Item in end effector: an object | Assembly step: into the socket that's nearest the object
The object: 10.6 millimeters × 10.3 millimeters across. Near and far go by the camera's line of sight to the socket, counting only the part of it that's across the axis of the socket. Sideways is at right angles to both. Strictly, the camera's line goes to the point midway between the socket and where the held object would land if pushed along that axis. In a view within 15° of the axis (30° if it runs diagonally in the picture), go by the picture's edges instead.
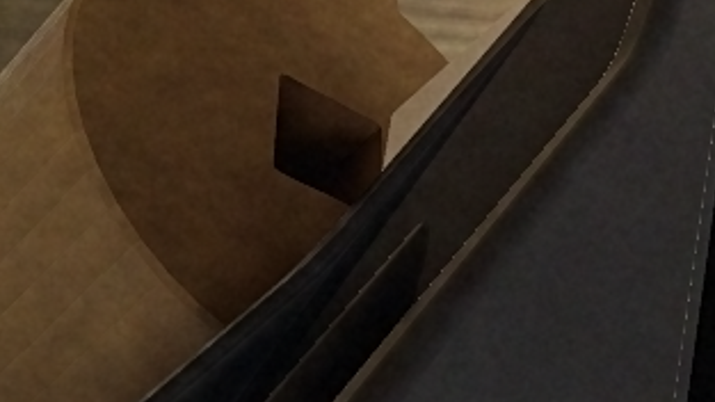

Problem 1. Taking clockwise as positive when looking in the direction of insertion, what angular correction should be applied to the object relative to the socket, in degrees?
-8.3°
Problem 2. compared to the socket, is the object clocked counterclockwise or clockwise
clockwise
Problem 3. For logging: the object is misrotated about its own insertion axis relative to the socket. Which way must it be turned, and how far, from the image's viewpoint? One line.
counterclockwise 8.3 degrees
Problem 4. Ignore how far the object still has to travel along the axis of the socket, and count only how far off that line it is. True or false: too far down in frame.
True
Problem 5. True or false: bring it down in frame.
False
